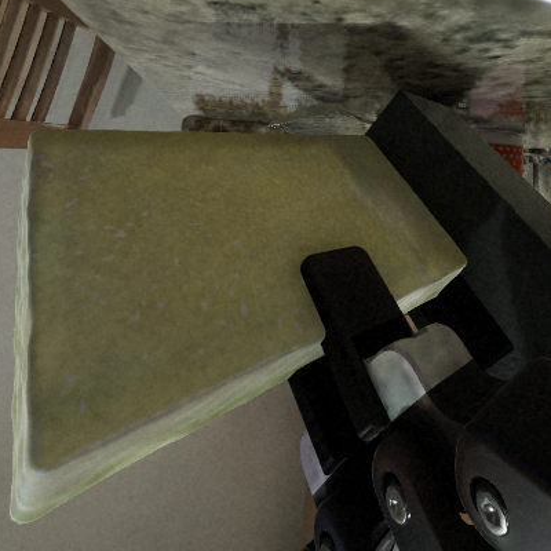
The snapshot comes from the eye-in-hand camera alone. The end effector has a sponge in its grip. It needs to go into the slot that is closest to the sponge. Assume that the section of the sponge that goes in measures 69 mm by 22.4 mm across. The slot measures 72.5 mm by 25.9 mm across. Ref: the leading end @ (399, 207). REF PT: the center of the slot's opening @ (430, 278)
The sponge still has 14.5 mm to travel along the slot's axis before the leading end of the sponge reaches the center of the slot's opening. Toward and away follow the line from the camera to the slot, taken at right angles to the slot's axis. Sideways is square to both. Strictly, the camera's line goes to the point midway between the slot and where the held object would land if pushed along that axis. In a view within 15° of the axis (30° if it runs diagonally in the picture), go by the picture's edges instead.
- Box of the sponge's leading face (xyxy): [347, 134, 471, 295]
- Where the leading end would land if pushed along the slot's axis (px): (417, 205)

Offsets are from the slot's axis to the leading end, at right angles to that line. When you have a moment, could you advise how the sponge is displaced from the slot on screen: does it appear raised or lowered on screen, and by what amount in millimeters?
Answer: Raised, 30.3 mm

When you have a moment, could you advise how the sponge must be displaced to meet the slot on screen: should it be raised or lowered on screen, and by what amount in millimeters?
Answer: Lowered, 30.3 mm

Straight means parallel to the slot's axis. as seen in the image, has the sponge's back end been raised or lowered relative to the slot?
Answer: it's been lowered.

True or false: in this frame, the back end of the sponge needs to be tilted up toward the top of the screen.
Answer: True

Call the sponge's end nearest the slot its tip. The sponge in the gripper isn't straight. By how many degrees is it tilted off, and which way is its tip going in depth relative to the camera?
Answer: 5°, tip toward the camera

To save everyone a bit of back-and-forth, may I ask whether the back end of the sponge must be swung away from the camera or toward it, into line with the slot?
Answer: Toward
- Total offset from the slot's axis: 30.5 mm
